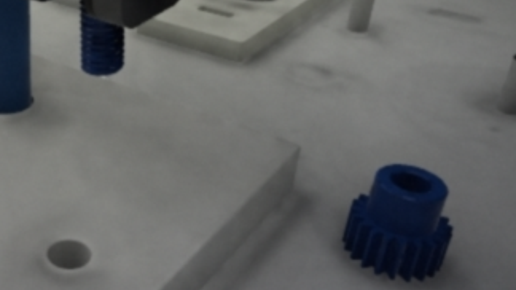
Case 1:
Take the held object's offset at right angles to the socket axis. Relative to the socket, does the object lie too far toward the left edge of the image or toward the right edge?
It lies too far toward the right edge.
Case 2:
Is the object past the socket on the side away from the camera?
Yes
